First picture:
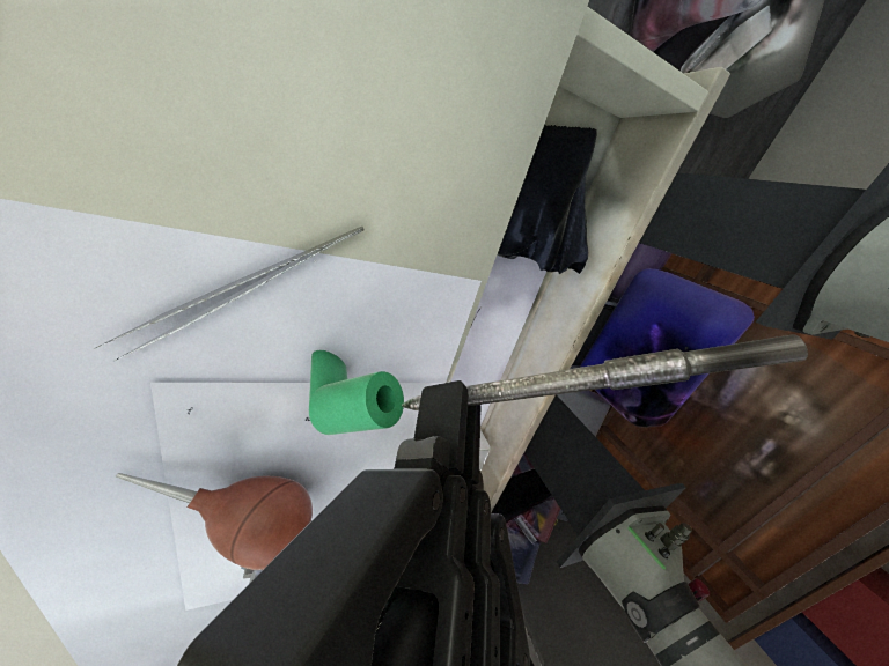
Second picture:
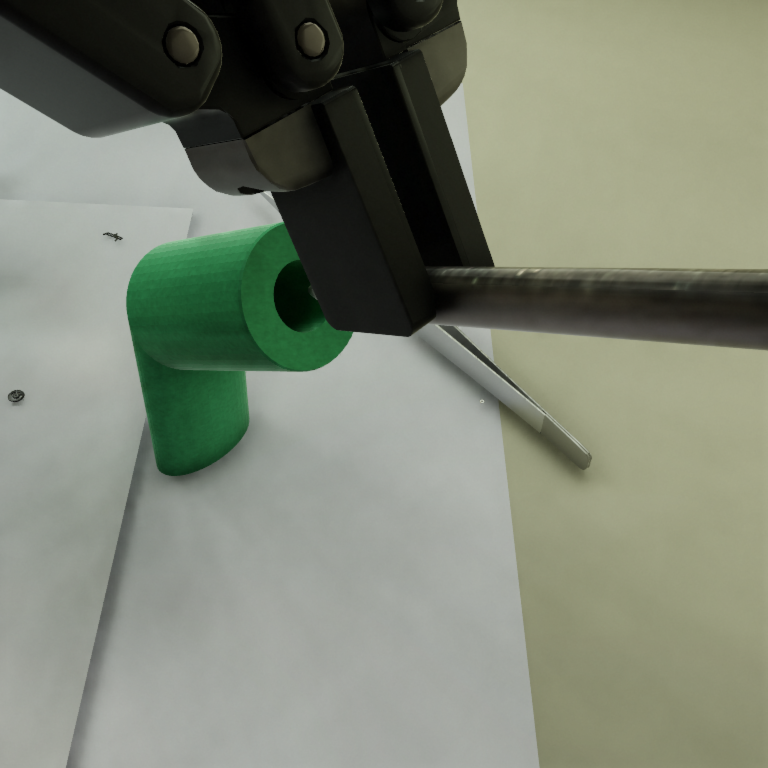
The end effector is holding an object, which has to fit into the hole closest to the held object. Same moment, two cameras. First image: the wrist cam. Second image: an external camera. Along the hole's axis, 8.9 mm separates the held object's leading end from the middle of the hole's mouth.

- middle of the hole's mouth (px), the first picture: (386, 398)
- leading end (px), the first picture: (402, 405)
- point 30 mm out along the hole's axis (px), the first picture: (432, 390)
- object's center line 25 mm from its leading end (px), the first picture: (444, 399)
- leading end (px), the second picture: (310, 290)
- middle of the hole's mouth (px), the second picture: (303, 296)
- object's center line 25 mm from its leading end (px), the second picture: (395, 293)
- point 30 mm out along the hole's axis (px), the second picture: (407, 288)
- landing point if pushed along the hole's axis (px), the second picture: (282, 292)
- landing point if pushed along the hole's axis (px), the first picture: (389, 407)
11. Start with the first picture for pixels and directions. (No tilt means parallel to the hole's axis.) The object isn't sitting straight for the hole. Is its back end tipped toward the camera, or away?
Away
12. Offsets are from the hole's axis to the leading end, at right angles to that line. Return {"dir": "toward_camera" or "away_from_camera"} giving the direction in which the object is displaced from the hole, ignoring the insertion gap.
{"dir": "away_from_camera"}
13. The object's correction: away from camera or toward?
Toward the camera.
